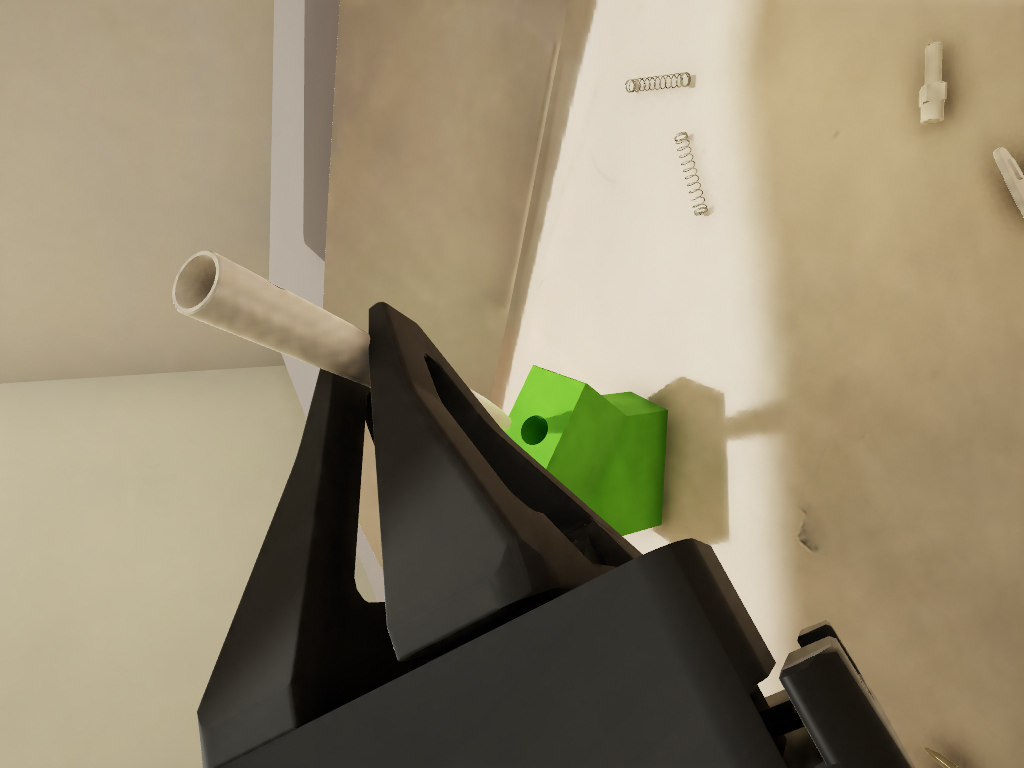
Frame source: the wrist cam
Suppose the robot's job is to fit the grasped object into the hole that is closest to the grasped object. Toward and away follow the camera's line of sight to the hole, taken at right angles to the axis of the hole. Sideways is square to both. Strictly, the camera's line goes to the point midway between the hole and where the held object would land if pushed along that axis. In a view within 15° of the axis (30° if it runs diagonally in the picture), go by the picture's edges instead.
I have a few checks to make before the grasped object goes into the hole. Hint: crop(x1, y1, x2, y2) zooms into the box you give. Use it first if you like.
crop(470, 390, 570, 490)
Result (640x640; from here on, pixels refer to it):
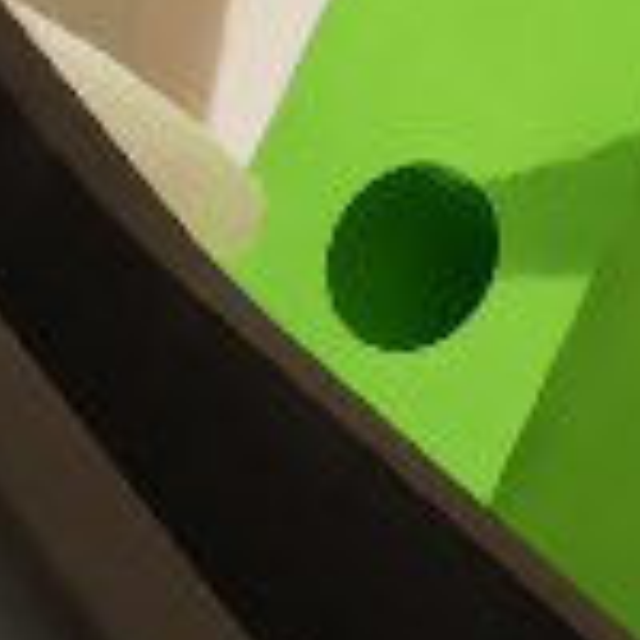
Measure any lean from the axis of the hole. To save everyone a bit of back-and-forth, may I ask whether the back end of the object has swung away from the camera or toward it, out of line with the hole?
Toward
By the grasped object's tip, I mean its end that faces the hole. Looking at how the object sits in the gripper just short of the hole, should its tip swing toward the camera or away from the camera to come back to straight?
Its tip should swing 8° toward the camera.
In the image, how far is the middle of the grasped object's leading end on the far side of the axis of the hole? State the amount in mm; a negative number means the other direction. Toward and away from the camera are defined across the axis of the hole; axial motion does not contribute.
+3.9
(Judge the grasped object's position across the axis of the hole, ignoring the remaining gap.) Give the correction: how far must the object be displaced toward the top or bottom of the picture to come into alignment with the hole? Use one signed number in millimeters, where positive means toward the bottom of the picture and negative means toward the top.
-2.5 mm
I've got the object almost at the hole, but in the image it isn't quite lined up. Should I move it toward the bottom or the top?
top
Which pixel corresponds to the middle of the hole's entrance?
[411, 256]
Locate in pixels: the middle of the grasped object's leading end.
[225, 213]
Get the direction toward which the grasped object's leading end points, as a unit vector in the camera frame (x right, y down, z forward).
[0.42, 0.26, 0.87]
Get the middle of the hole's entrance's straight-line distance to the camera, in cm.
18.5 cm
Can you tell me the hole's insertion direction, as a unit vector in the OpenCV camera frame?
[0.51, 0.33, 0.79]
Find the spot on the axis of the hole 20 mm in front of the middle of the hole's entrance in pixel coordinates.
[195, 134]
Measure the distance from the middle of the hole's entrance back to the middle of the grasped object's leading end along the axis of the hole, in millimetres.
9.8
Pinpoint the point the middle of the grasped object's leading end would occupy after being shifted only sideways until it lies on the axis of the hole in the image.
[309, 199]
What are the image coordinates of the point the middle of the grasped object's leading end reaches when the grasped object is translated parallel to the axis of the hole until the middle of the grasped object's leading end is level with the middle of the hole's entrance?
[329, 269]
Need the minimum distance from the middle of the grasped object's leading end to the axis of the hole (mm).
4.6
